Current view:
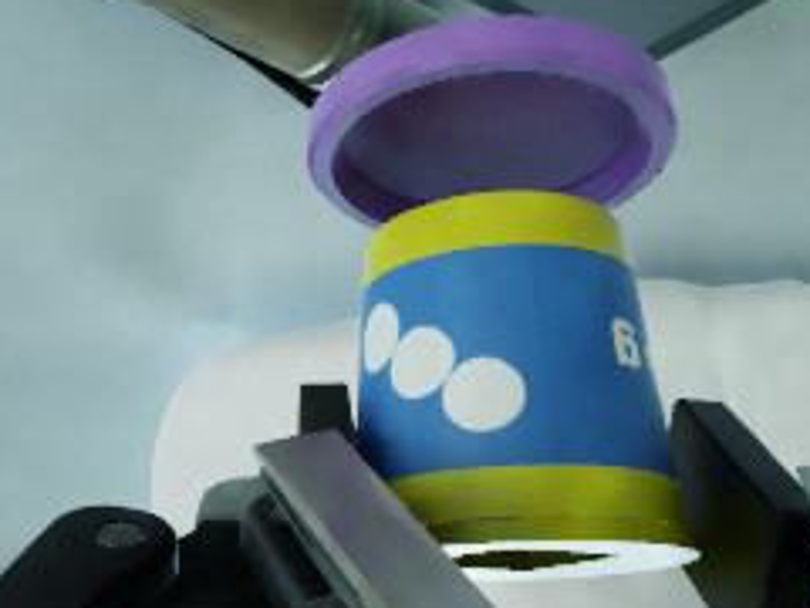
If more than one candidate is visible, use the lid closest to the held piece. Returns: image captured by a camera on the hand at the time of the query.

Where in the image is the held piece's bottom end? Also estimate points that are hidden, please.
(491, 242)

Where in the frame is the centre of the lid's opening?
(487, 163)

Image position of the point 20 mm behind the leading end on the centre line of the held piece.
(501, 371)

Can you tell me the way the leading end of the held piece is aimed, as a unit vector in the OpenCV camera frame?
[-0.01, -0.94, 0.33]

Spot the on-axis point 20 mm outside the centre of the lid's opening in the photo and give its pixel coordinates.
(494, 292)

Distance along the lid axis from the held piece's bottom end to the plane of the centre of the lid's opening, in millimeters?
6.0 mm

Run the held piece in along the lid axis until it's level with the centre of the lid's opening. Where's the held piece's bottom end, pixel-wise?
(489, 206)

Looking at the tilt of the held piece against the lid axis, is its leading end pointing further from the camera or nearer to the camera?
nearer

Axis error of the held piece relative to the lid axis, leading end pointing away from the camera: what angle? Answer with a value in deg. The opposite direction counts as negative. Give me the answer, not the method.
-5.2

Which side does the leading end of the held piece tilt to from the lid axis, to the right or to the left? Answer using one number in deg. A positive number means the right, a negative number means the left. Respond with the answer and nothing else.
-0.7

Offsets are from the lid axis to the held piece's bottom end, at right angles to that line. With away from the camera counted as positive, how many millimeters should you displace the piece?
-12.7 mm

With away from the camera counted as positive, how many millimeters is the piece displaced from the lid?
12.7 mm
